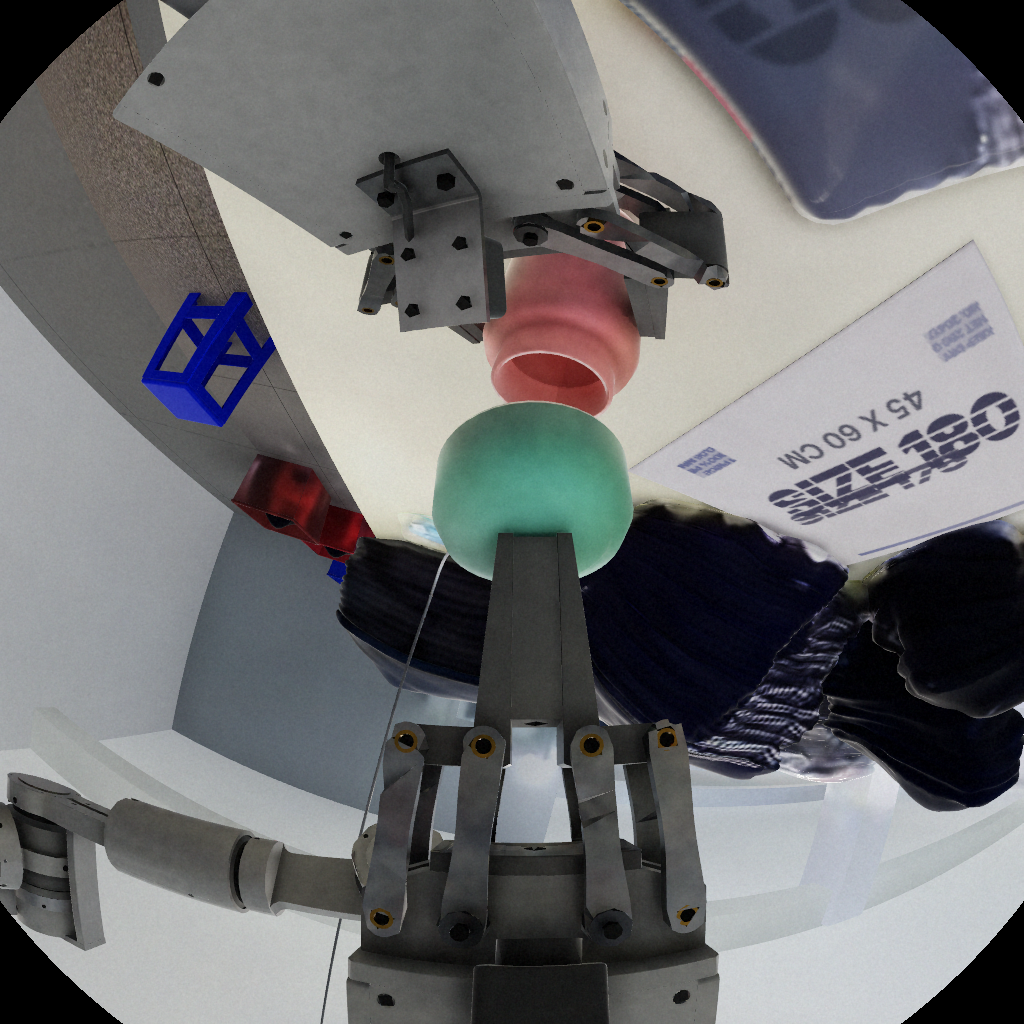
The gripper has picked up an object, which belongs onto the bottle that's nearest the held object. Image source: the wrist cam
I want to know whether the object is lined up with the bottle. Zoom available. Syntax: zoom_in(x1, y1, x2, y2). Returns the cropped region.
zoom_in(340, 240, 720, 620)
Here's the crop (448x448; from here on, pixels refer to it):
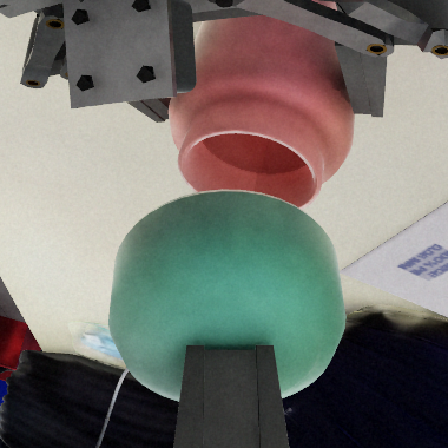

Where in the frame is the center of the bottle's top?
(248, 177)

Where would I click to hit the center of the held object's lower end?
(226, 271)

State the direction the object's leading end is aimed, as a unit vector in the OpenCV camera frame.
[0.02, -0.78, 0.63]

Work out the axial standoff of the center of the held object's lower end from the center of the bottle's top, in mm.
47

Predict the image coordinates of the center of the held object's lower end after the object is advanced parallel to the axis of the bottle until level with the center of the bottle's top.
(251, 163)

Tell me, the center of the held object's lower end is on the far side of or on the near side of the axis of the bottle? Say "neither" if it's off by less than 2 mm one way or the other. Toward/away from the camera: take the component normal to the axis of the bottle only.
near side

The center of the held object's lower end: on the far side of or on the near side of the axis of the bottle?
near side

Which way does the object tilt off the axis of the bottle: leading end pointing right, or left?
left

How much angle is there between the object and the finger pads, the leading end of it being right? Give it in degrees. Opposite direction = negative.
0

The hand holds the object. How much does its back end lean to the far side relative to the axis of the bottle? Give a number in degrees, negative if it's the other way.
-19
